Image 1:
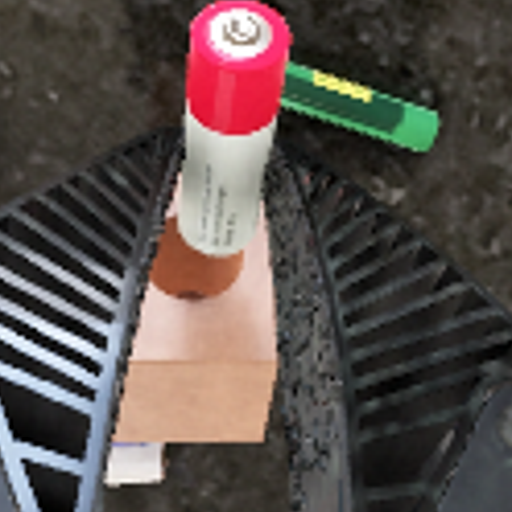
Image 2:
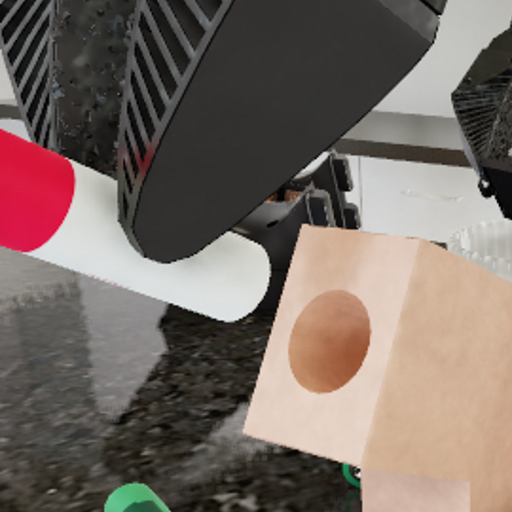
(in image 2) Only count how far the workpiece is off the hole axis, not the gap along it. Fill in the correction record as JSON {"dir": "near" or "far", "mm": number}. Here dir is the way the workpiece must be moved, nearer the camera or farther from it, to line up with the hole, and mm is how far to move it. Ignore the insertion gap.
{"dir": "near", "mm": 4.1}
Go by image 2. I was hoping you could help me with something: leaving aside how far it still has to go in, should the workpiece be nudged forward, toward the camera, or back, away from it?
forward
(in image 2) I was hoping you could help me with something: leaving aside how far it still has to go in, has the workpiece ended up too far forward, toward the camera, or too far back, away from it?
back
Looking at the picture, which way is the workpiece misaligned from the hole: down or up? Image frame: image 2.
Up
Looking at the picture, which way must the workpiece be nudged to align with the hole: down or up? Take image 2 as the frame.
Down
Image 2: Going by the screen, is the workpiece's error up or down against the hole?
The error is up on the screen.
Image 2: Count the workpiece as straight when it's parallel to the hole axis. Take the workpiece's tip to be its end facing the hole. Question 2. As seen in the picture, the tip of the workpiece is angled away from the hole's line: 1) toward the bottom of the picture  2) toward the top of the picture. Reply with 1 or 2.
1
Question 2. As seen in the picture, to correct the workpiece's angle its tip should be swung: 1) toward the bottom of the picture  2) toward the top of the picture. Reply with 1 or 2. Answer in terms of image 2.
2
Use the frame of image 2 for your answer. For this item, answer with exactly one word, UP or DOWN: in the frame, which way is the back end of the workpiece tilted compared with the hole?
UP
